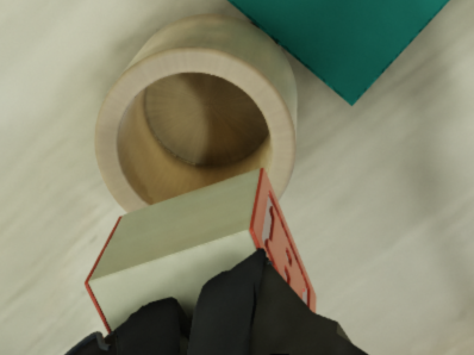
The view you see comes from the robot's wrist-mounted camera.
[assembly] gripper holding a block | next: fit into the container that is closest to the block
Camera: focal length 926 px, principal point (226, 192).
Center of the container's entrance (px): (194, 148)
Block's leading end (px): (218, 256)
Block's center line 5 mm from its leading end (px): (215, 267)
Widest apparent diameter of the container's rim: 155 px
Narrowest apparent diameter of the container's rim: 146 px
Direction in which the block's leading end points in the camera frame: [0.10, -0.37, 0.92]
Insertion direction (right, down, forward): [0.08, -0.35, 0.93]
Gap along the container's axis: 86.8 mm
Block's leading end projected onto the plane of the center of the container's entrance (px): (244, 129)
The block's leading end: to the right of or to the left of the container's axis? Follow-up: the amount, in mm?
12.3 mm right
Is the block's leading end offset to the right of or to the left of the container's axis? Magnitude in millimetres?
12.3 mm right
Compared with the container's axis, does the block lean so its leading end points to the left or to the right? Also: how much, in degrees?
1° right
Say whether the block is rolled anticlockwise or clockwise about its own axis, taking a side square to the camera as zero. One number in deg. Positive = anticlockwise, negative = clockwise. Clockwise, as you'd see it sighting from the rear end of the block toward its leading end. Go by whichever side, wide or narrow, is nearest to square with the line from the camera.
35
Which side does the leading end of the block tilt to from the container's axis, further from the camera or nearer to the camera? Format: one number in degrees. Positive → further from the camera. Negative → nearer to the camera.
-2
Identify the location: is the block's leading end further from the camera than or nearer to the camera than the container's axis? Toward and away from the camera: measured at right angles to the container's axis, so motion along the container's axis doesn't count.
Nearer
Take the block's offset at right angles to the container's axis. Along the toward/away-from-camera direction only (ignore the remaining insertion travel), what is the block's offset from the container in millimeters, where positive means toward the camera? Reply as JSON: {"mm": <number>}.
{"mm": 9.5}
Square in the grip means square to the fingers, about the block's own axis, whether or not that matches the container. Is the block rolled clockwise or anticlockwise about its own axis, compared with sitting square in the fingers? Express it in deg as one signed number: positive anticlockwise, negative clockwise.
-4
